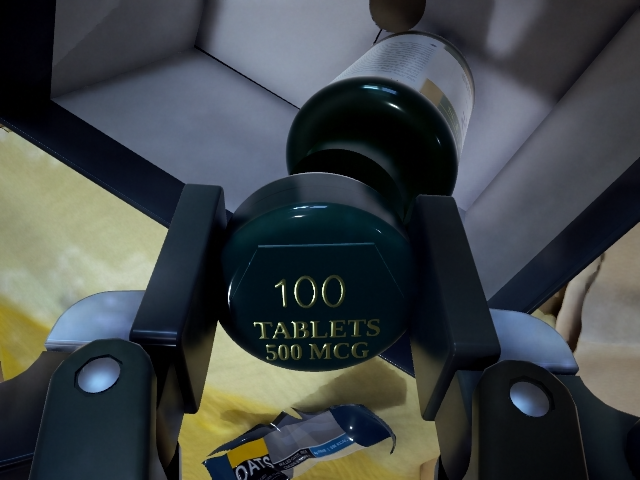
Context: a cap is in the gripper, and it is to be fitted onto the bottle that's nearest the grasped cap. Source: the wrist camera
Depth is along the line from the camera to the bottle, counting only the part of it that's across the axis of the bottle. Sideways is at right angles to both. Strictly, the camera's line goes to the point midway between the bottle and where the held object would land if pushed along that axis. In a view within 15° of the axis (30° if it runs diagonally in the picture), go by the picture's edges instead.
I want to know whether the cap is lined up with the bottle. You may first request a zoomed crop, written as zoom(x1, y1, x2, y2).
zoom(140, 60, 480, 400)
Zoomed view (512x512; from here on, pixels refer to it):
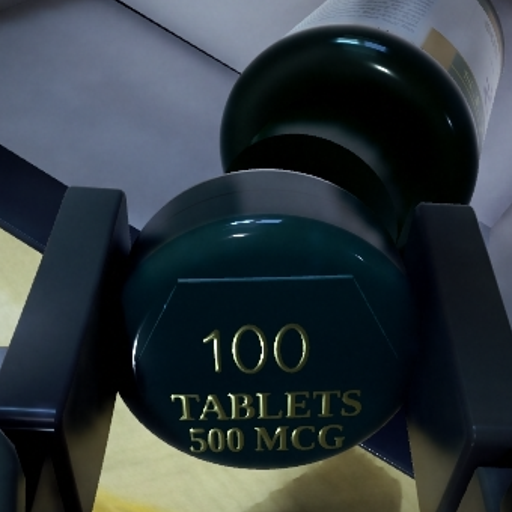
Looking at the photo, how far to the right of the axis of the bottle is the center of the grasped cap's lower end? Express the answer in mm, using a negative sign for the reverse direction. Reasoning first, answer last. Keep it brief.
Leading end at (264, 295), bottle at (304, 222)
Gap along the axis ≈ 21.1 mm
Pushed straight on, it lands at (306, 225)
Its miss has a component of 3.5 px to the right
Scale that way ≈ 6.07 px/mm
Offset = 3.5 / 6.07 = 0.6 mm
So: 0.6
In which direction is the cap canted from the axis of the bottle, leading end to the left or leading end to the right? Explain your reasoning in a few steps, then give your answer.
Leading end at (264, 295)
10 mm back along its center line: (265, 338)
If it were straight, that would be at (238, 337)
The difference has a component of 24.0 px to the right
At about 7.71 px/mm, that's 24.0 / 7.71 = 3.1 mm
Its back end leans asin(3.1 / 10) = 18° that way, so its leading end points to the left
So: left
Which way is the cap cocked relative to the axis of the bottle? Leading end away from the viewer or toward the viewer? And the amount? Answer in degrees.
away, 11°
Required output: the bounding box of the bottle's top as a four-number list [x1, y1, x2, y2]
[217, 134, 396, 299]
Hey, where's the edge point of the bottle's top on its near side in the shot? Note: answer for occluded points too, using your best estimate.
(349, 148)
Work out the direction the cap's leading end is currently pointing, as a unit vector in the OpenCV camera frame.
[-0.03, -0.53, 0.85]
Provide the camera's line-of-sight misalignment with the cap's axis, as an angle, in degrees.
34°
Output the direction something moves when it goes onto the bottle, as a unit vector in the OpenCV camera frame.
[0.33, -0.52, 0.79]
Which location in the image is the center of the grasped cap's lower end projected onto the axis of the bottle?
(261, 292)
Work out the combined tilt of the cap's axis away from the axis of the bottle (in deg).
21°
